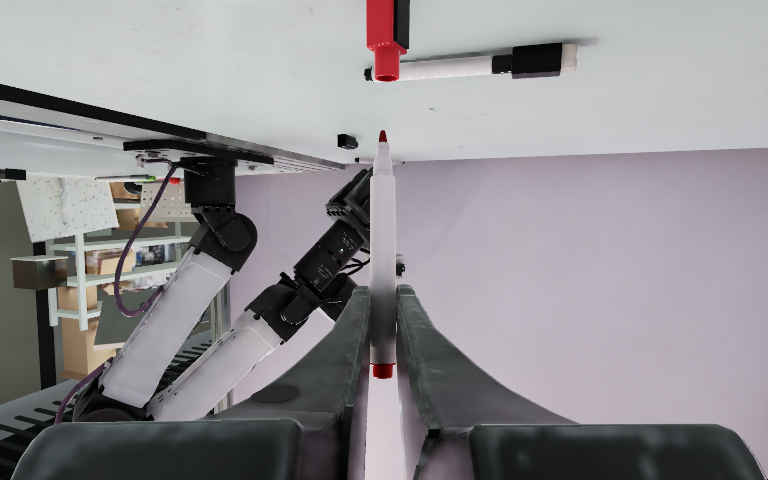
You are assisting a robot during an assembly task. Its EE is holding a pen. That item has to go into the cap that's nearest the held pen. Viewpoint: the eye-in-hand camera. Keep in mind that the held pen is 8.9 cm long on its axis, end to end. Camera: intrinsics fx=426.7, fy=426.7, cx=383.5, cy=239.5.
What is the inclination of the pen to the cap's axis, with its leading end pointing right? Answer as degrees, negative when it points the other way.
0
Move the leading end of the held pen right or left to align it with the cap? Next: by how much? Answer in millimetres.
Right, 1.5 mm
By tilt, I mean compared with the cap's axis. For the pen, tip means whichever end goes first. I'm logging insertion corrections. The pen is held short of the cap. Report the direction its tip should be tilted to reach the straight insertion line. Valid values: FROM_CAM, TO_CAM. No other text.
TO_CAM
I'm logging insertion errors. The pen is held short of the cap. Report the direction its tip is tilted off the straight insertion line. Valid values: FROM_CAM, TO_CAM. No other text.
FROM_CAM
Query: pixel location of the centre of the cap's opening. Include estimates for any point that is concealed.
(387, 78)
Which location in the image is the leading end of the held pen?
(382, 130)
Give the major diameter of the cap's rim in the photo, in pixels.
20 px
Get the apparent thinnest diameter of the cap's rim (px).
6 px
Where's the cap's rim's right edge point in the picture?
(397, 78)
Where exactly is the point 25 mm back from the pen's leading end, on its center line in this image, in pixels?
(382, 195)
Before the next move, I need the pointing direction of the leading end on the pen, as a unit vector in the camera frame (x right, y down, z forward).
[0.00, -0.99, 0.15]
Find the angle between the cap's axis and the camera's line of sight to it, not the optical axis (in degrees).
73 degrees
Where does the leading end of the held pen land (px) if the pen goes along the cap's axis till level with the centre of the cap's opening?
(382, 78)
